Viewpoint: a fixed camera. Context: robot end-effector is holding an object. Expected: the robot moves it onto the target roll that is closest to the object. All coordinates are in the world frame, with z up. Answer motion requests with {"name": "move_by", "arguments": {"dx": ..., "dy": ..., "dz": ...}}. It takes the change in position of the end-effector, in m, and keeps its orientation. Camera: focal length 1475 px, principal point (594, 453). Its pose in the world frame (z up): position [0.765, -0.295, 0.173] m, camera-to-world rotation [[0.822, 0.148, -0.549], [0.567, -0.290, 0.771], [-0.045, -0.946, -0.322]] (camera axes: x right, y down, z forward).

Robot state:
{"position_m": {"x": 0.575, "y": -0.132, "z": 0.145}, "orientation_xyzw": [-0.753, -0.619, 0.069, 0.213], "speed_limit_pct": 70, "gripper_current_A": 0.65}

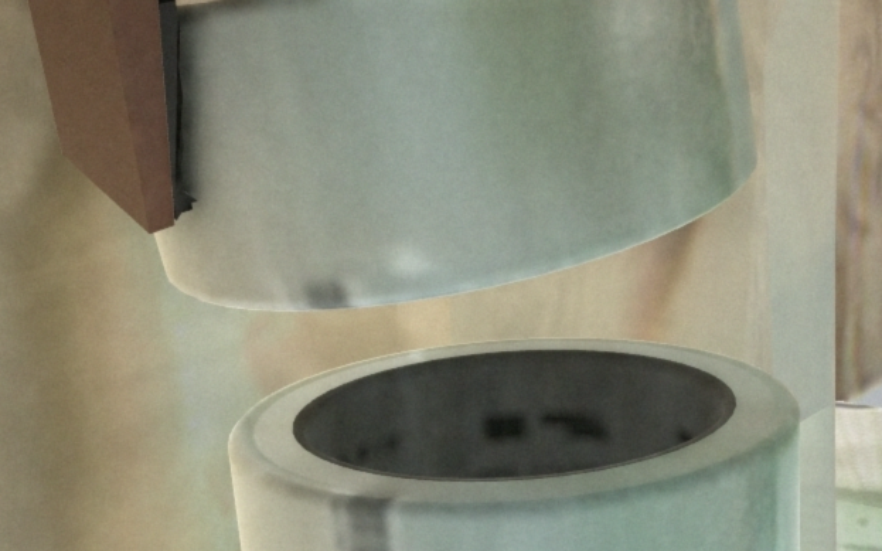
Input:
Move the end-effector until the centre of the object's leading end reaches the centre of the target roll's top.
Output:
{"name": "move_by", "arguments": {"dx": 0.009, "dy": 0.000, "dz": -0.036}}
